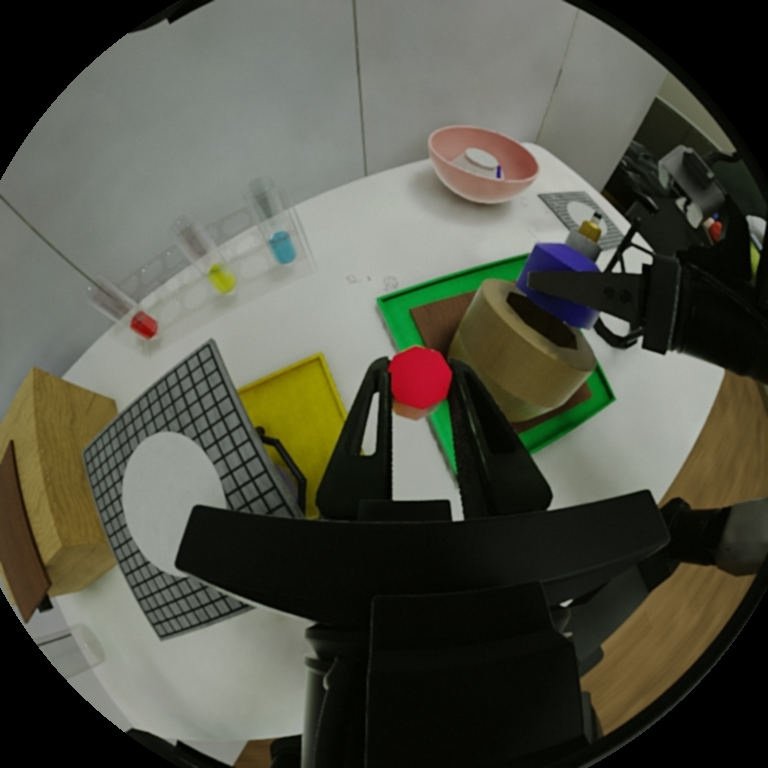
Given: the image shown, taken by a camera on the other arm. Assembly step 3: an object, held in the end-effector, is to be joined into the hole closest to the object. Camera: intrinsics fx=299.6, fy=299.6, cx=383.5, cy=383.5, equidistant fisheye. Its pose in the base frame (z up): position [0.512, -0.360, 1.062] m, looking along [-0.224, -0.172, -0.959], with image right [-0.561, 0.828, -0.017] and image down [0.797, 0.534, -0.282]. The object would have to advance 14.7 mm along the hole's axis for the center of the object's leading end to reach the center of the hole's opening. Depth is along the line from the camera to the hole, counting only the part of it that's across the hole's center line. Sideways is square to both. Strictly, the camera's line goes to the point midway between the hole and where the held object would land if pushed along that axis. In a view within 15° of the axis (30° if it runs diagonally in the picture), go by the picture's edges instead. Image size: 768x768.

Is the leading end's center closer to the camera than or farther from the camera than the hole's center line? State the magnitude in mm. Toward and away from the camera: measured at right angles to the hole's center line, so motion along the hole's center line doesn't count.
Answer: Unclear from this view: somewhere between 5.0 mm closer and 6.0 mm farther. I'd look again from closer, or from another side.

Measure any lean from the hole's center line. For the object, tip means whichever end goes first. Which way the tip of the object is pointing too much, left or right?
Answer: It points too much to the right.

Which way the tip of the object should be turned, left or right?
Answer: It should be turned to the left.

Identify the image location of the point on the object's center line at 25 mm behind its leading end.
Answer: [568, 275]

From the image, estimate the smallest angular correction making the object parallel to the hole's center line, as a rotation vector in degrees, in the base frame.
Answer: [-3, 2, -2]

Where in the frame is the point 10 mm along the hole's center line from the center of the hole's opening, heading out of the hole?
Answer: [550, 308]

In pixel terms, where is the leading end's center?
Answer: [552, 303]

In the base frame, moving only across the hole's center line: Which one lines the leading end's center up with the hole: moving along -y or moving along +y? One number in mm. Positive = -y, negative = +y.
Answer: -0.6

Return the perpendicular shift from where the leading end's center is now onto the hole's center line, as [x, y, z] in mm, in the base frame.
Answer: [0.3, 0.6, 0.2]

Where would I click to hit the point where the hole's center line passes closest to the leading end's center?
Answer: [553, 303]

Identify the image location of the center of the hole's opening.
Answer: [543, 319]

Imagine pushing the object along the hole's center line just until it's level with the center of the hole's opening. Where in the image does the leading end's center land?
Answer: [542, 318]

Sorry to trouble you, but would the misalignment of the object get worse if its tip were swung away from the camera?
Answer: No

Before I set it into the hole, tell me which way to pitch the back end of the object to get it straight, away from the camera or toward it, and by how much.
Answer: Toward the camera by 2°
